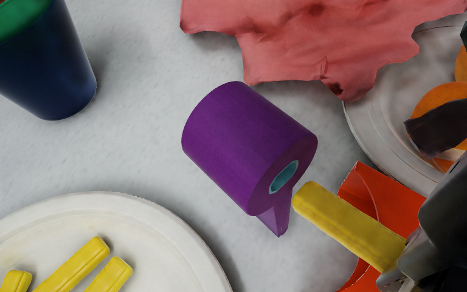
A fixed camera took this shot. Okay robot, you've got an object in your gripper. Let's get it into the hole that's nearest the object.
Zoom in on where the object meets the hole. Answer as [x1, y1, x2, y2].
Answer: [230, 92, 430, 292]
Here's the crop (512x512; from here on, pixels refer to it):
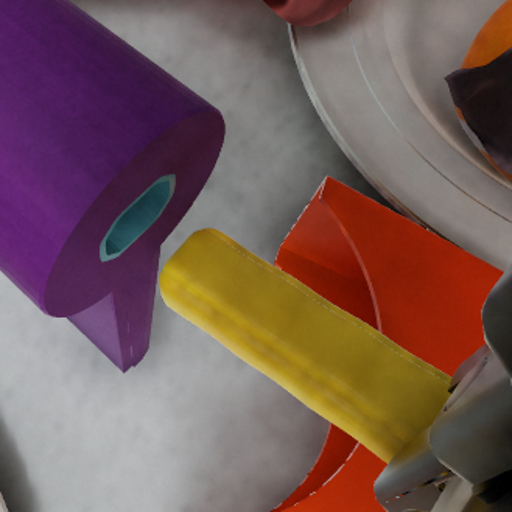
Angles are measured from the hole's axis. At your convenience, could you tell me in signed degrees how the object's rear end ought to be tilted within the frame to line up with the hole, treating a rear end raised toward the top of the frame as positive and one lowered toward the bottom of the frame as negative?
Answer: -6.2°
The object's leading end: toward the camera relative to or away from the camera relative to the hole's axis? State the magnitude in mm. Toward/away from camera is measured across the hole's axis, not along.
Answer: 2.2 mm away
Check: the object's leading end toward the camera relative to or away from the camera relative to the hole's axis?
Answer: away
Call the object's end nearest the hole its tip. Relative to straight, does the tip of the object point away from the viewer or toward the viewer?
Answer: away
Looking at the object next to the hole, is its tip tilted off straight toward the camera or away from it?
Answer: Its tip is tilted off away from the camera.
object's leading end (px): [179, 258]
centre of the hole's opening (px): [138, 218]
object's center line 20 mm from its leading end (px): [298, 339]
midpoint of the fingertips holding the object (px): [494, 489]
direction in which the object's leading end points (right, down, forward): [-0.69, -0.46, 0.56]
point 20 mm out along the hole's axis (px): [245, 309]
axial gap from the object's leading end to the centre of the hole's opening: 8.0 mm
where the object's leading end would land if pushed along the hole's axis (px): [138, 224]
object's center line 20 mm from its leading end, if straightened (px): [291, 353]
